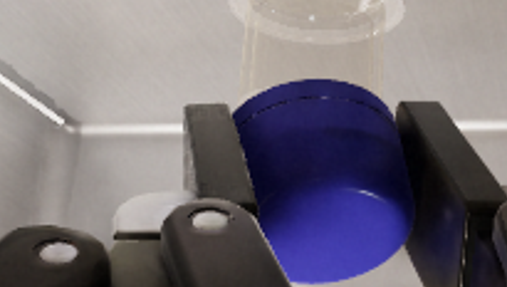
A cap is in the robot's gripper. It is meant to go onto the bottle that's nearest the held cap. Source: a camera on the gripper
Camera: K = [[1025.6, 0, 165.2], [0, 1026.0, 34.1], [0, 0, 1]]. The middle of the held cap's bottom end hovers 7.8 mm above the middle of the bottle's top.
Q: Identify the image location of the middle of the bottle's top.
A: (308, 112)
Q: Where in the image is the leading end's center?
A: (306, 141)
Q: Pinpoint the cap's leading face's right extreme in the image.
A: (395, 136)
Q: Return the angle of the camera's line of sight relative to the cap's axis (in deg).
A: 49°
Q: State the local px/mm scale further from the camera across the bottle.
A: 2.0
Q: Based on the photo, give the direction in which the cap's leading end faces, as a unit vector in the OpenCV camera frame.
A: [-0.04, -0.67, 0.74]
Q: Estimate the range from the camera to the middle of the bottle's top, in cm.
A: 18.3 cm
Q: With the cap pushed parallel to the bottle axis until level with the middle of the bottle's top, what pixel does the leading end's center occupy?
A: (309, 97)
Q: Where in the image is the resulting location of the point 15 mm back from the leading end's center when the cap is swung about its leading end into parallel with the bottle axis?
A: (300, 229)
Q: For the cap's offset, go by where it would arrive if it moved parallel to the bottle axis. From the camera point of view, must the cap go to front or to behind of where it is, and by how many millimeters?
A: To behind, 7.1 mm
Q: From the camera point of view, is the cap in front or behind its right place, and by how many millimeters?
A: In front, 7.1 mm
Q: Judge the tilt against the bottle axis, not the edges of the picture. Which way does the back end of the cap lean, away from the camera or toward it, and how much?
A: Toward the camera, 23 degrees.
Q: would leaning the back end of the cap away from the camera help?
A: yes
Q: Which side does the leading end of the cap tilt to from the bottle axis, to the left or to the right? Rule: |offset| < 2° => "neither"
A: Left
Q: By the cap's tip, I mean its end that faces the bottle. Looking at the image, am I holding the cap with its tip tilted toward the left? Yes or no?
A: Yes
